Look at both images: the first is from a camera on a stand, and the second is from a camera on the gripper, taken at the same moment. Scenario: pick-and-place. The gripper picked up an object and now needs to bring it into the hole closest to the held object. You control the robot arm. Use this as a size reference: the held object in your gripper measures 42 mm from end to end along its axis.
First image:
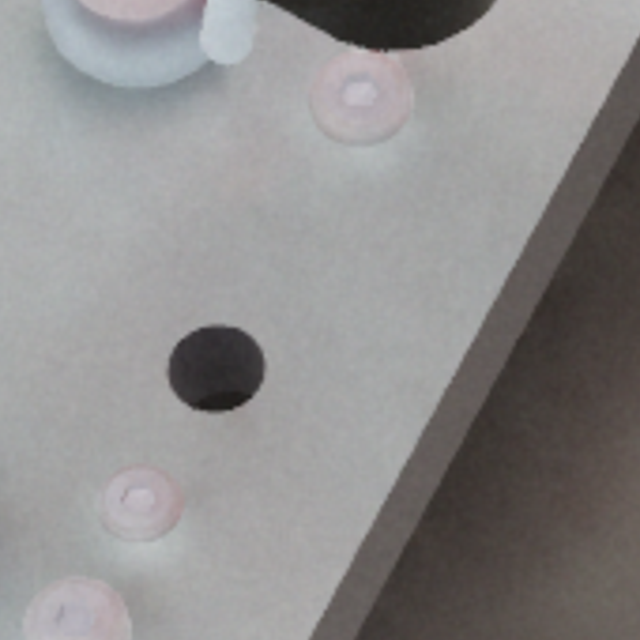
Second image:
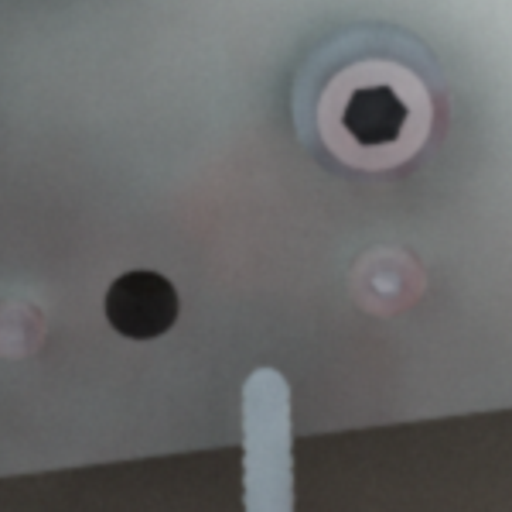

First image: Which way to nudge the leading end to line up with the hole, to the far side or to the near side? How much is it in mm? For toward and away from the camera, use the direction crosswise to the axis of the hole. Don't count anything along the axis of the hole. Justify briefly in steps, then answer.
The first image: leading end at (225, 44), hole at (216, 368)
The second image: leading end at (265, 384), hole at (141, 304)
Let g be the gap along the axis, d the offset away from the first image's camera, and s the offset to the right in the first image
s ≈ 4.0 mm
In the first image it looks 19.3 mm out along the axis: 0.47 g + 0.88 d - 0.01 s = 19.3
In the second image it looks 4.6 mm out along the axis: 0.4 g - 0.71 d + 0.59 s = 4.6
Solving: g = 22.9 mm, d = 9.7 mm
Answer: near side, 9.7 mm

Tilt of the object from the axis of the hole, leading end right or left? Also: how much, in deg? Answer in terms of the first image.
left, 8 degrees

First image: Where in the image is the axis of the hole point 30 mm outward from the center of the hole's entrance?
(174, 136)

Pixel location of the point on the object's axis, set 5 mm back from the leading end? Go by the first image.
(232, 11)

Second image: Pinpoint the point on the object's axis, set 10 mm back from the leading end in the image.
(268, 477)

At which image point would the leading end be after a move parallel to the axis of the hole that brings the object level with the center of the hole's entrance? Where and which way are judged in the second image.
(260, 261)

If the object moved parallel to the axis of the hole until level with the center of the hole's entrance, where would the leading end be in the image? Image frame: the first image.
(256, 222)
